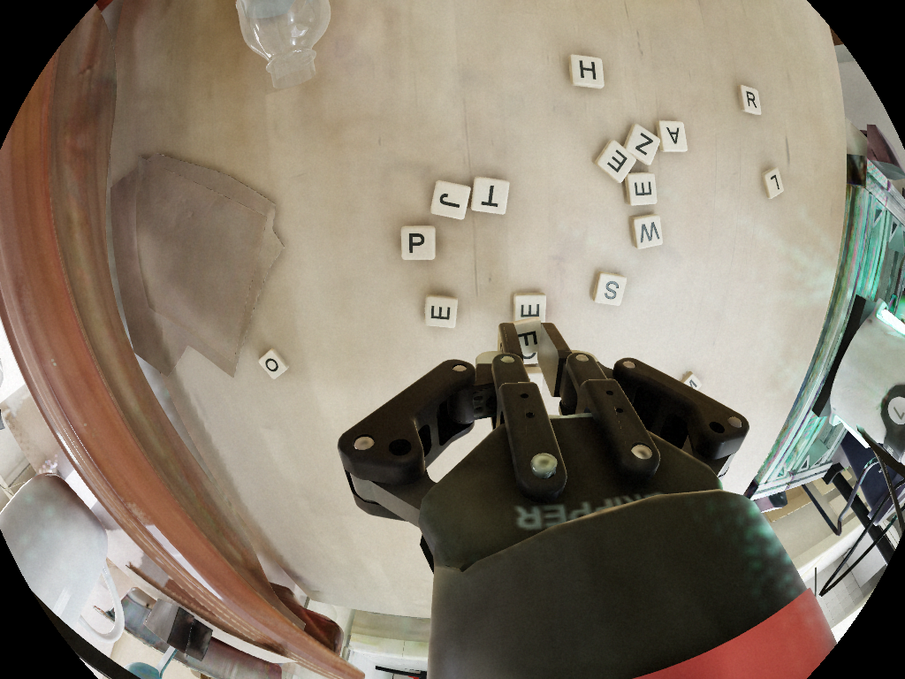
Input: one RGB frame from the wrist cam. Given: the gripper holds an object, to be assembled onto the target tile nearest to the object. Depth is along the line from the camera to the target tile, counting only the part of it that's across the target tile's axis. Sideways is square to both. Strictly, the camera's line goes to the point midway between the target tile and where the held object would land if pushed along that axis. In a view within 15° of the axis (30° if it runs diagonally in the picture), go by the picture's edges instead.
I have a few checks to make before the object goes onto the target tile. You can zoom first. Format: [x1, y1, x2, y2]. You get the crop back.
[470, 280, 570, 380]
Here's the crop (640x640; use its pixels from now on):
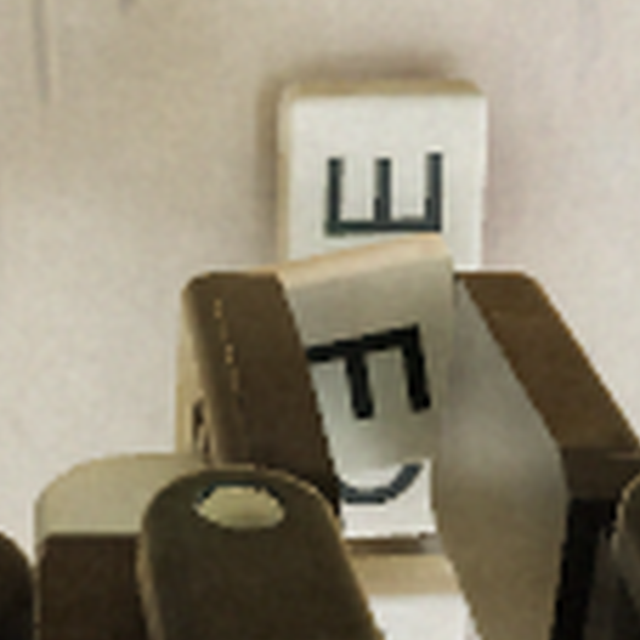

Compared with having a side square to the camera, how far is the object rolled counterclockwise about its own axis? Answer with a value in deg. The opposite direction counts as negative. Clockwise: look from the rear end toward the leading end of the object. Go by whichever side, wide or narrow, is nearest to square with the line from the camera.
-6

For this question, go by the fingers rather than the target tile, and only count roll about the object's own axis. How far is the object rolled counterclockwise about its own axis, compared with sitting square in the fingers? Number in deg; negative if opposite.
+14

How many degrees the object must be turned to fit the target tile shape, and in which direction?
11° clockwise

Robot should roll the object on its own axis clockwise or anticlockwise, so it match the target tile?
clockwise

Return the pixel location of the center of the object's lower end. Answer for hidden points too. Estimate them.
(344, 353)

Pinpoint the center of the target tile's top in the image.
(386, 192)

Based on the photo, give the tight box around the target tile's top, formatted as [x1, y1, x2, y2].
[283, 92, 491, 289]

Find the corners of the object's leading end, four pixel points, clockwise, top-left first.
(207, 275), (443, 226), (472, 426), (248, 472)

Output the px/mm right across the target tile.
10.7

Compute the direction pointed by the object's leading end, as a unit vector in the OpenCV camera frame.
[0.03, -0.51, 0.86]

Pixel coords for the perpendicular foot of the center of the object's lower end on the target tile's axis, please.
(443, 321)

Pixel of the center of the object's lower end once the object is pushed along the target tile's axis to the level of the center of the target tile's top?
(300, 219)

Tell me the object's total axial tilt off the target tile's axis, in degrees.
5 deg
